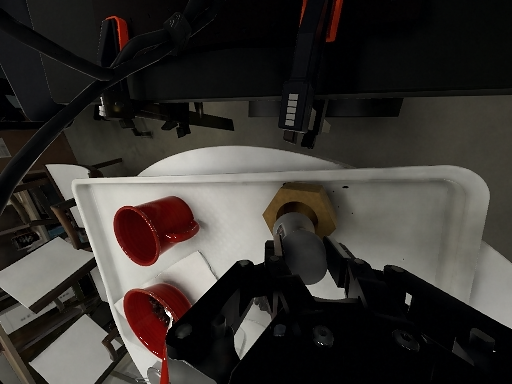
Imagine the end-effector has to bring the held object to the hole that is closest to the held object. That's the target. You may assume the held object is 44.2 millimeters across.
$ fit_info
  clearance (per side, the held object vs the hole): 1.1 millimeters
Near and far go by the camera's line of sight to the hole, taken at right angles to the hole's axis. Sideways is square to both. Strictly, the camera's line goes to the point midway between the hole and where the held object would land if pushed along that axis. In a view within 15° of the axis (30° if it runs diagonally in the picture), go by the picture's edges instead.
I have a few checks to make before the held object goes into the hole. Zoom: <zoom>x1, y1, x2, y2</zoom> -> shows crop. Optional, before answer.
<zoom>210, 190, 330, 310</zoom>
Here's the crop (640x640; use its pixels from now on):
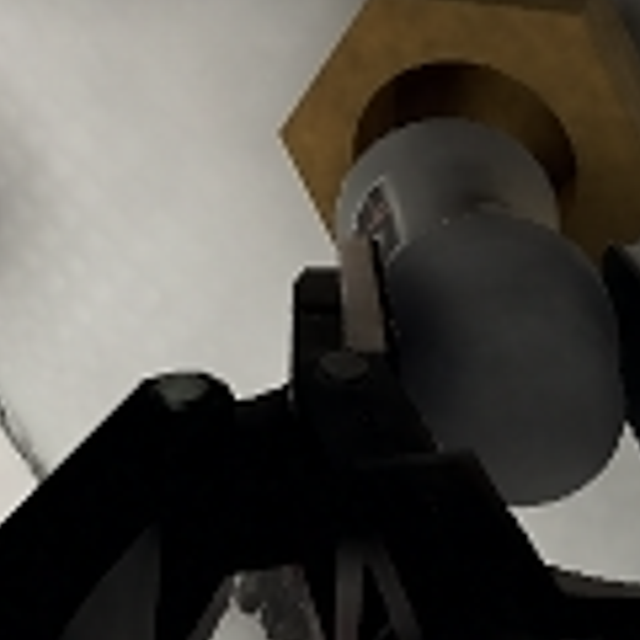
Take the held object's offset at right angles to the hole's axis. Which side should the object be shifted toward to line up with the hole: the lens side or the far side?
the lens side
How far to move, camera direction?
7.8 mm toward the camera.
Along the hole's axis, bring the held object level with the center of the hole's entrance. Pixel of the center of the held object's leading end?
(455,202)
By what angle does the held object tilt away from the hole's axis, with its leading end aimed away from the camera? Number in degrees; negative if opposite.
14
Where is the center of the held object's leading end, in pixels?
(444,223)
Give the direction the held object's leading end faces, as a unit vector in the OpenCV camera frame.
[0.04, -0.17, 0.98]
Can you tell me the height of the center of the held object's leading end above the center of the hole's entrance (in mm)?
9.6 mm
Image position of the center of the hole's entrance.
(460,167)
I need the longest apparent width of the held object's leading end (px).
222 px
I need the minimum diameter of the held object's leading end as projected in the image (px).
207 px
